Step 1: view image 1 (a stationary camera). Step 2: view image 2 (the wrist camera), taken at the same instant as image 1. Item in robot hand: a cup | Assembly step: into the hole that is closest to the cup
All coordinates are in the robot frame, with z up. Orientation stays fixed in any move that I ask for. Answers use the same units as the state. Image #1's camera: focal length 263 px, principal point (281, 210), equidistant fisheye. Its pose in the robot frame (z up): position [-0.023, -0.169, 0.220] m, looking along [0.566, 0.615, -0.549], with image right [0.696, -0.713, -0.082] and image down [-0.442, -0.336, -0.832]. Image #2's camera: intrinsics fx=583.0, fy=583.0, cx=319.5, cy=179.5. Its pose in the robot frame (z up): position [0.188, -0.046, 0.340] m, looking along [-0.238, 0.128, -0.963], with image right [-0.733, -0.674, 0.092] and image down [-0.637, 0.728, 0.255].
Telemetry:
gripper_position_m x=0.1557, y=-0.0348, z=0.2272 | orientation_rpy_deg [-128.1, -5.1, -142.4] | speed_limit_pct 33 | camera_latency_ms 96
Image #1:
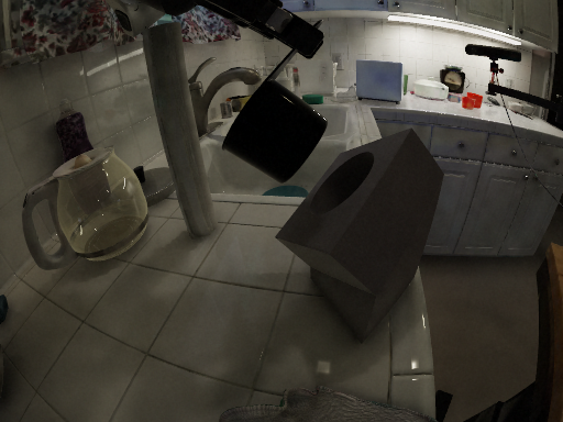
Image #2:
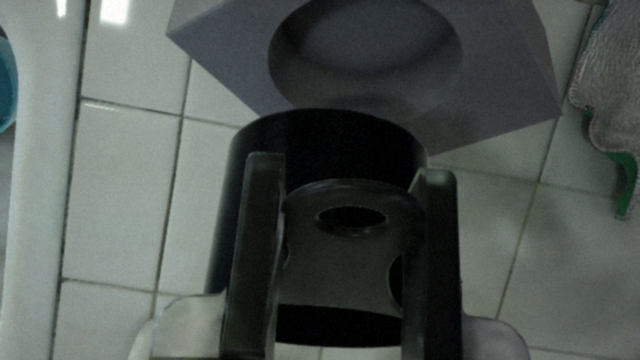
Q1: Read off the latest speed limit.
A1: 33%
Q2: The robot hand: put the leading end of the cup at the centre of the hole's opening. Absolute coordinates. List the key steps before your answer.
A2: Now at x=0.1557, y=-0.0348, z=0.2272
Move by x=0.0078, y=-0.0323, z=-0.0228
x: 0.1557 + 0.0078 = 0.1635
y: -0.0348 - 0.0323 = -0.0671
z: 0.2272 - 0.0228 = 0.2044
=> x=0.1635, y=-0.0671, z=0.2044
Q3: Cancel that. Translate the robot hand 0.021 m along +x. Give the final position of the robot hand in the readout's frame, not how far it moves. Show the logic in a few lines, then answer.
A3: Now at x=0.1557, y=-0.0348, z=0.2272
Move by x=0.0210, y=0.0000, z=0.0000
x: 0.1557 + 0.0210 = 0.1767
y: -0.0348 + 0.0000 = -0.0348
z: 0.2272 + 0.0000 = 0.2272
=> x=0.1767, y=-0.0348, z=0.2272
